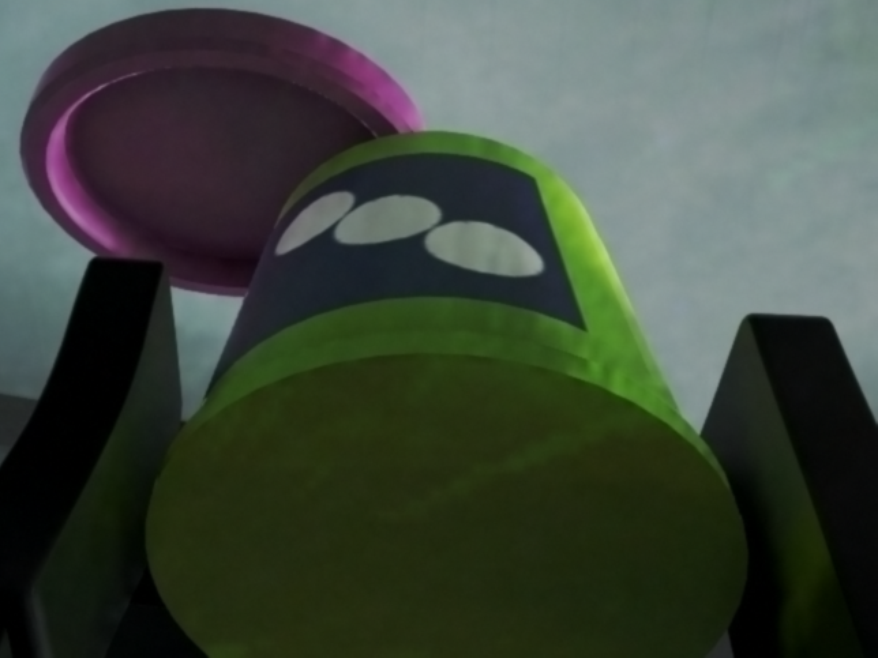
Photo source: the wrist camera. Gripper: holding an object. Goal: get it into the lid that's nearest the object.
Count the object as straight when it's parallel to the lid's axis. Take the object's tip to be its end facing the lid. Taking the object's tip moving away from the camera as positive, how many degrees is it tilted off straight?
21°

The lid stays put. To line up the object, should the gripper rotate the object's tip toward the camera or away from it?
Rotate the tip 21° toward the camera.

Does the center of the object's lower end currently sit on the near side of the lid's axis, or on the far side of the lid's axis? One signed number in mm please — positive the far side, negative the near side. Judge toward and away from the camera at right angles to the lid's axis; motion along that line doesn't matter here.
-3

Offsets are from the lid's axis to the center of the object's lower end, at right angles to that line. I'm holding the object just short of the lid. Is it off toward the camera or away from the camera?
It's off toward the camera.

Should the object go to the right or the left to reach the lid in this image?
The left

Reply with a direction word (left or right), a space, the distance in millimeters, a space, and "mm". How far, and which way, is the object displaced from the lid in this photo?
right 26 mm

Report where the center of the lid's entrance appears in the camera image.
(225, 193)

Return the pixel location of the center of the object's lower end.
(432, 263)

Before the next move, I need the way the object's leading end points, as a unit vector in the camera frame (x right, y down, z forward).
[0.09, -0.54, 0.83]

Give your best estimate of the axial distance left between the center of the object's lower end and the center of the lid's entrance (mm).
9 mm

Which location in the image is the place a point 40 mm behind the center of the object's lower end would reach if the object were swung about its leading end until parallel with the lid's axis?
(415, 604)

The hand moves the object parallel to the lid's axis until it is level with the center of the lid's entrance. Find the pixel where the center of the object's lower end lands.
(435, 204)

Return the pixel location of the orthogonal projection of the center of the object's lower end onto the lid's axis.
(213, 250)
